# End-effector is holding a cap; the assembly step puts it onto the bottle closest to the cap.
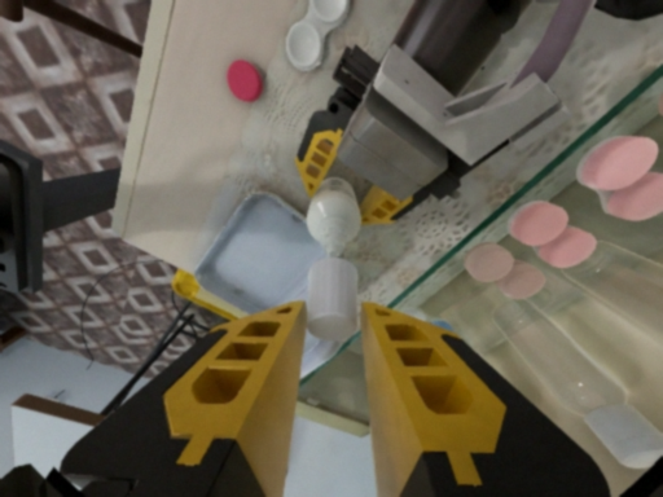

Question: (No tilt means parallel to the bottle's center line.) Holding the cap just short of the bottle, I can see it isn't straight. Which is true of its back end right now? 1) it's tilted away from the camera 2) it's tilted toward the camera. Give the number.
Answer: 1
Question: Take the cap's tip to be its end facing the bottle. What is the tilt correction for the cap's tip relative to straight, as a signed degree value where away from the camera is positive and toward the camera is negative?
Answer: +8.8°
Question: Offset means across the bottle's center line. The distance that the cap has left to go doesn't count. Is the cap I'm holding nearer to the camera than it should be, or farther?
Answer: It's nearer than it should be.
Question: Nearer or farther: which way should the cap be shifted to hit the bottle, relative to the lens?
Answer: Farther
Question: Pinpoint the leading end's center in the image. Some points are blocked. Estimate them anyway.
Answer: [333, 275]
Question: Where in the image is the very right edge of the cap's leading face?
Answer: [357, 275]
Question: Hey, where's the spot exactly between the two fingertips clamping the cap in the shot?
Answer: [332, 310]
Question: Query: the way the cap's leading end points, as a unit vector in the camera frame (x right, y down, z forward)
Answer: [0.02, -0.62, 0.78]
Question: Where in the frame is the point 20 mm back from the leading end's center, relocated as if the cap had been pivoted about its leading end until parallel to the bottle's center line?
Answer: [332, 303]
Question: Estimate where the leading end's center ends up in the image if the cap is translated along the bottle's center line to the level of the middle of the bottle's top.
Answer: [333, 251]
